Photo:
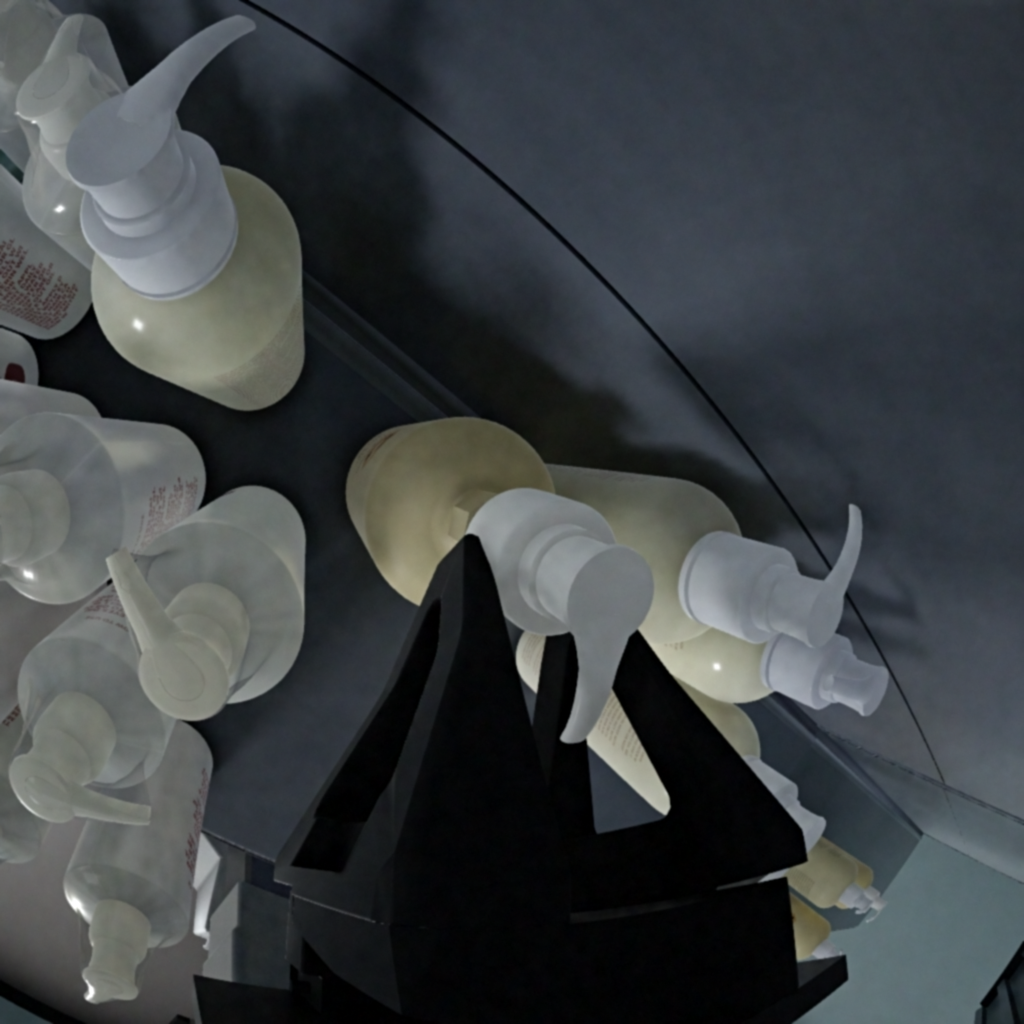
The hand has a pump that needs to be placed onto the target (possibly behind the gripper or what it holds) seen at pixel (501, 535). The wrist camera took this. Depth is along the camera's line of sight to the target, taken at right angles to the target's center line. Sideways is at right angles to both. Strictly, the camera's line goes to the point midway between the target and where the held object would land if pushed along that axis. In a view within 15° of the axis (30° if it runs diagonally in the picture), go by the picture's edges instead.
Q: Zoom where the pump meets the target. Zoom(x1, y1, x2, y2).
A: zoom(380, 350, 700, 670)
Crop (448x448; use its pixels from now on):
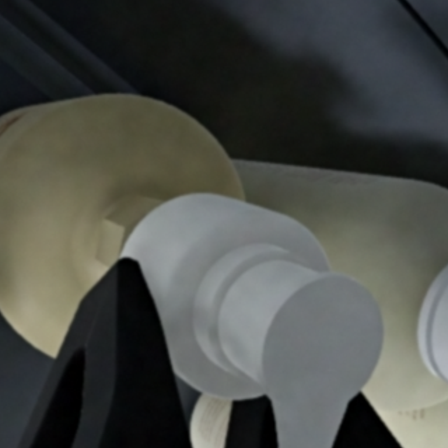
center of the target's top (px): x=169, y=259
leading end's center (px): x=198, y=279
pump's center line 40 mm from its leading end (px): x=327, y=348
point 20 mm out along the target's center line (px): x=209, y=277
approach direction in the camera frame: [-0.38, -0.13, 0.92]
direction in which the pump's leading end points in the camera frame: [-0.37, -0.14, 0.92]
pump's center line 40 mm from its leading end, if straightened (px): x=329, y=343
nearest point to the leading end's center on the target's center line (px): x=228, y=286

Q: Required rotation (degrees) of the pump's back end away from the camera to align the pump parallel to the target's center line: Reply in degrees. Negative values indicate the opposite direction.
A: 0.0

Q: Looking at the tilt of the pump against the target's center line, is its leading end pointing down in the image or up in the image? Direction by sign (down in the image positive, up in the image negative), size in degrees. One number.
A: -0.9

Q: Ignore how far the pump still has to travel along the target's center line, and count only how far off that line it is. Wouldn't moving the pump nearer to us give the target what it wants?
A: No
